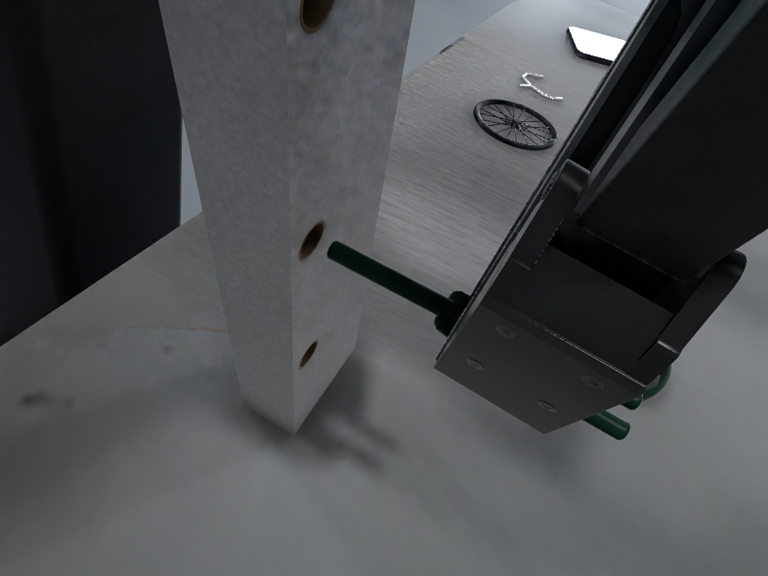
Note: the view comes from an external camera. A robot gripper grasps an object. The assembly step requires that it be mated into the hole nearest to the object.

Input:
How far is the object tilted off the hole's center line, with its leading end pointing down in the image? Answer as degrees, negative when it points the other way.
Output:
0
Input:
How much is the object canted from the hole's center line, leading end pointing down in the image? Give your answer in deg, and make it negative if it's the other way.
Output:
0
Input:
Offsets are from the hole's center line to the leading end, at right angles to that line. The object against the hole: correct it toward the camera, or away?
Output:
away
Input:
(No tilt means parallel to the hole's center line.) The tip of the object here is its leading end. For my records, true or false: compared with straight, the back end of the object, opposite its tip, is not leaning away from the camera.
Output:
False
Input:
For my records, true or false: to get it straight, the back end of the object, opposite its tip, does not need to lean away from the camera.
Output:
True
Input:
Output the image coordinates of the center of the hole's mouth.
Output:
(312, 240)
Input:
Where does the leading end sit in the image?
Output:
(329, 247)
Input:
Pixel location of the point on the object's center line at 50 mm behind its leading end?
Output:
(529, 360)
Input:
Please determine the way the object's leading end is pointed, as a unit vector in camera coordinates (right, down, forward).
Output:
[-0.87, -0.49, 0.11]
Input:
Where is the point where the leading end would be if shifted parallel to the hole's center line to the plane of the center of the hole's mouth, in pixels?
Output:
(308, 236)
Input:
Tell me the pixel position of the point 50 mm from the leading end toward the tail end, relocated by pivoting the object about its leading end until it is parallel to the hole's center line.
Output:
(532, 359)
